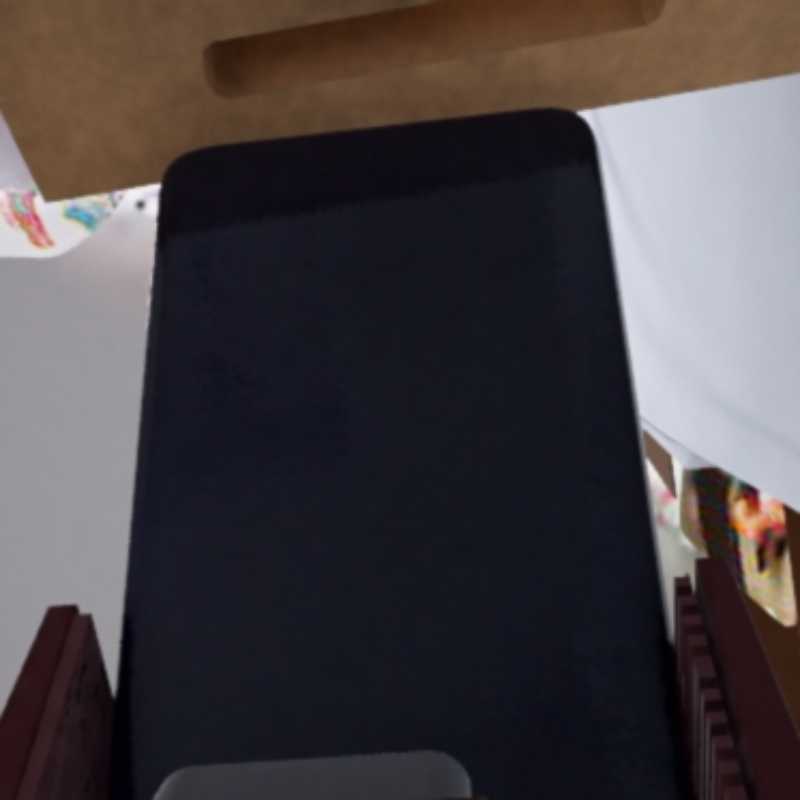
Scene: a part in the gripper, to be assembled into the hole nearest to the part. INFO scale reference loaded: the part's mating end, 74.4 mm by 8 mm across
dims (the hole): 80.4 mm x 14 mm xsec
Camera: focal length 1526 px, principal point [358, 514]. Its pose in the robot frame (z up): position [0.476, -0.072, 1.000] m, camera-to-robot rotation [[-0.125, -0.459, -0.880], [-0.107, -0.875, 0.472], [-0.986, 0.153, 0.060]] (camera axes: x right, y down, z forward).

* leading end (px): [374, 137]
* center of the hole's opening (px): [433, 33]
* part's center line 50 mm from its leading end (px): [381, 362]
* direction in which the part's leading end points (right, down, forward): [-0.01, -0.83, 0.56]
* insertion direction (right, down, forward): [-0.11, -0.88, 0.47]
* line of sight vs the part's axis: 41.8 degrees
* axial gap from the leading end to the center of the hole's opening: 15.5 mm
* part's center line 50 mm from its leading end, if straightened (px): [410, 381]
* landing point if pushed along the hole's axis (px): [364, 70]

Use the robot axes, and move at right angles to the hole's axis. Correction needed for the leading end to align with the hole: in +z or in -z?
-z

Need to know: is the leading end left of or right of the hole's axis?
left

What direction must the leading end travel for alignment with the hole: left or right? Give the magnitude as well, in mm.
right, 12.7 mm

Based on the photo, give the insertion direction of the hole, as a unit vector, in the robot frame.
[0.00, 1.00, 0.00]

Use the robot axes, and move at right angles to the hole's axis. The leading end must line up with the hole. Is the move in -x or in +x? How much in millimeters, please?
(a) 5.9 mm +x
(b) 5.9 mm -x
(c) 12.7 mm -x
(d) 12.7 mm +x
a

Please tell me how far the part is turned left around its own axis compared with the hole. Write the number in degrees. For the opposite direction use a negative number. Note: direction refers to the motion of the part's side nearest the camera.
0.2

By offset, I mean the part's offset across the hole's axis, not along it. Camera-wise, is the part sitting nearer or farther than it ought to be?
farther

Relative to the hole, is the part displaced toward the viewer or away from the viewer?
Away from the viewer

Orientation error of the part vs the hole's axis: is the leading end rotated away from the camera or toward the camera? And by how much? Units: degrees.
away, 6.7 degrees

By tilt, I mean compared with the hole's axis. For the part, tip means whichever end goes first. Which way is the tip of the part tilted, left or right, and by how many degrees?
Right, 4.4 degrees

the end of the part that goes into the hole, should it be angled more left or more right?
left
